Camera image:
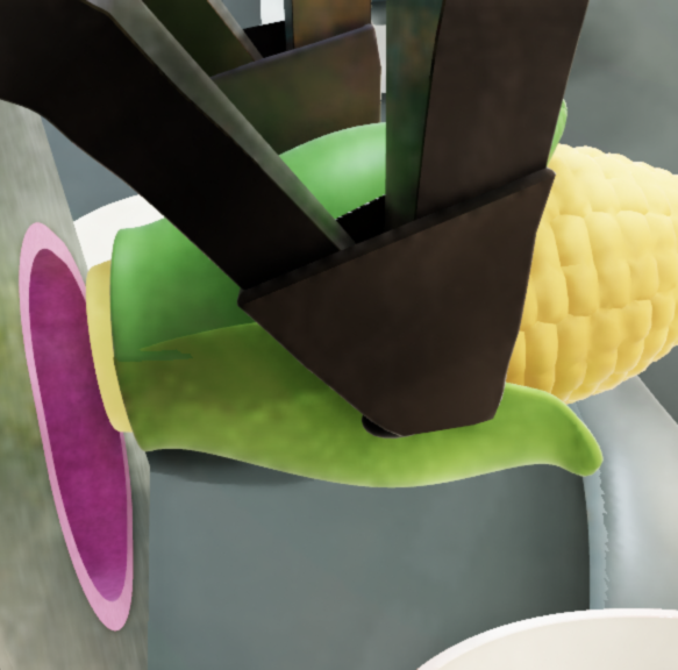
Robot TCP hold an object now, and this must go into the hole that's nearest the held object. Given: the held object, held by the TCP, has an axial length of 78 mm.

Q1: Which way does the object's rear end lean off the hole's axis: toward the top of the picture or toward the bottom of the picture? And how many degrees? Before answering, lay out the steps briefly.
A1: Leading end at (102, 349)
50 mm back along its center line: (487, 288)
If it were straight, that would be at (487, 267)
The difference has a component of 20.1 px toward the bottom of the picture
At about 7.94 px/mm, that's 20.1 / 7.94 = 2.5 mm
Its rear end leans asin(2.5 / 50) = 3° that way, so its leading end points toward the top of the picture
Final answer: down, 3 degrees
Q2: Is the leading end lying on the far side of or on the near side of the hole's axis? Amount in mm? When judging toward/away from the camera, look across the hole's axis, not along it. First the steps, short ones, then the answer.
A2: Leading end at (102, 349), hole at (85, 419)
Gap along the axis ≈ 3.0 mm
Pushed straight in, it lands at (80, 353)
Its miss has a component of 8.3 px to the far side
Scale that way ≈ 1.5 px/mm
Offset = 8.3 / 1.5 = 5.5 mm
Final answer: far side, 5.5 mm
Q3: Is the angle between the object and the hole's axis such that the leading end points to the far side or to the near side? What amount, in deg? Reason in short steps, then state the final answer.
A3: Leading end at (102, 349)
50 mm back along its center line: (487, 288)
If it were straight, that would be at (487, 267)
The difference has a component of 3.1 px to the far side
At about 1.51 px/mm, that's 3.1 / 1.51 = 2.1 mm
Its rear end leans asin(2.1 / 50) = 2° that way, so its leading end points to the near side
Final answer: near side, 2 degrees
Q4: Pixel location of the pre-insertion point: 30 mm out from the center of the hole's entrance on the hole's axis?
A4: (318, 372)
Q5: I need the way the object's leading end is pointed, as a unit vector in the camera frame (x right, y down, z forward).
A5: [-0.98, 0.16, 0.15]
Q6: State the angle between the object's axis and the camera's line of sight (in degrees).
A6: 82 degrees
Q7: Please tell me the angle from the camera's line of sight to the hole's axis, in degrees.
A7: 78 degrees
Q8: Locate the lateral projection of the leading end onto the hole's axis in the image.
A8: (108, 414)
